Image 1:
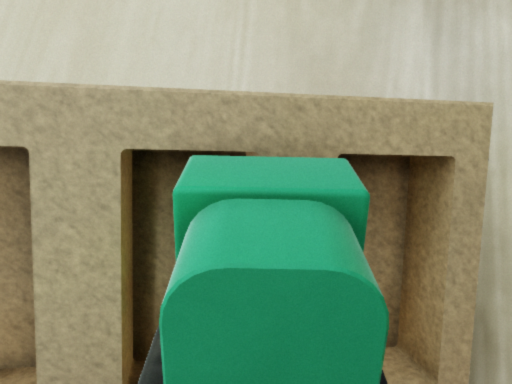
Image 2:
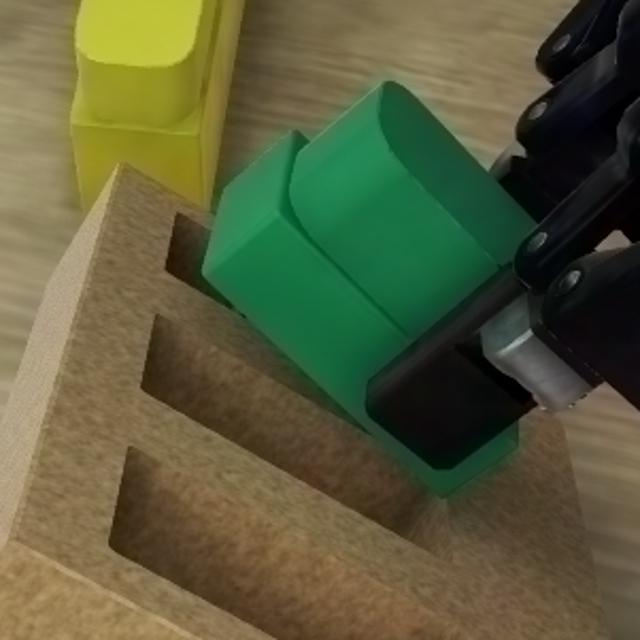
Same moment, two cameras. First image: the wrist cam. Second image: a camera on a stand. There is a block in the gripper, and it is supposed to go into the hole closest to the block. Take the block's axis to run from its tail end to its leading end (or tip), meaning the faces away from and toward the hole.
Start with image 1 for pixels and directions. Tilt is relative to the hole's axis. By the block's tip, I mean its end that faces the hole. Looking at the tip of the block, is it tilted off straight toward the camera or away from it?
Toward

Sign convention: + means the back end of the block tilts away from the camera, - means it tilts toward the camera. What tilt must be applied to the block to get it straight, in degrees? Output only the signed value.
-12

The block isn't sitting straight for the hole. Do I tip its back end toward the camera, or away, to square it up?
Toward

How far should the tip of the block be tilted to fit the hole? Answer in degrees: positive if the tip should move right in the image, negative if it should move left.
-13°

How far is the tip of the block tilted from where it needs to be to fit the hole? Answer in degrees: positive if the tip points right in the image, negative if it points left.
+13°

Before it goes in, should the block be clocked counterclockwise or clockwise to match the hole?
clockwise

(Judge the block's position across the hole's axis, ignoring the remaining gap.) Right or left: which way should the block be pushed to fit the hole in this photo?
It should be pushed to the left.

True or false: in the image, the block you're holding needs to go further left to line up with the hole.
True

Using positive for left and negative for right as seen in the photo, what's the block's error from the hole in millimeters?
-16 mm
